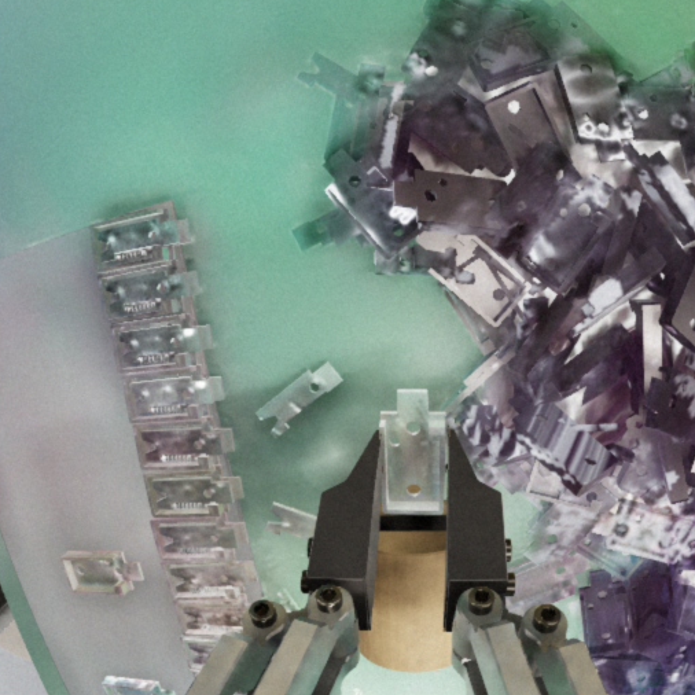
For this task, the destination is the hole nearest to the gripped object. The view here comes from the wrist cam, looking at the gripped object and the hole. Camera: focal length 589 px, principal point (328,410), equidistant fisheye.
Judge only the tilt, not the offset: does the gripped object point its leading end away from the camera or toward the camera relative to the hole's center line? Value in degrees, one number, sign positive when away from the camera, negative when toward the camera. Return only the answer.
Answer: +10
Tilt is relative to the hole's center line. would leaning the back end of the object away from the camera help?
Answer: yes
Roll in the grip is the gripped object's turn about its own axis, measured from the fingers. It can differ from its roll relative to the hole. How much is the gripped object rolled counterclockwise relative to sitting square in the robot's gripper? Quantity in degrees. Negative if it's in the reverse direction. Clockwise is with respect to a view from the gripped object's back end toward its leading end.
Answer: -2
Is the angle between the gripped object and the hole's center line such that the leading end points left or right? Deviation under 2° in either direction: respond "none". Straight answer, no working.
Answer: none
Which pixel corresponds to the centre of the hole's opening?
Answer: (414,522)
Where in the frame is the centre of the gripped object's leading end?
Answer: (413,508)
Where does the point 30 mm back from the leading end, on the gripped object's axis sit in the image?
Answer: (412,419)
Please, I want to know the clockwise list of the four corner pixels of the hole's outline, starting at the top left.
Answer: (379,516), (450,515), (451,529), (376,530)
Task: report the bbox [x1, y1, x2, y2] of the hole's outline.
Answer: [376, 515, 451, 530]
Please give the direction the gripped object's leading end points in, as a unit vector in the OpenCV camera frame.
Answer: [0.08, 0.91, 0.41]
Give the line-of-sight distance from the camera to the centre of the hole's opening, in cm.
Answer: 18.2 cm
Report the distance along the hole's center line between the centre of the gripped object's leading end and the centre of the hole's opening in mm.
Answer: 5 mm
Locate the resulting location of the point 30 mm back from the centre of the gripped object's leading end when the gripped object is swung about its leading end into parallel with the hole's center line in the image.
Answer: (410,413)
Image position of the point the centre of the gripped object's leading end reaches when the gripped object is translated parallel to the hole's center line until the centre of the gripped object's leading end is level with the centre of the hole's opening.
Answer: (413,522)
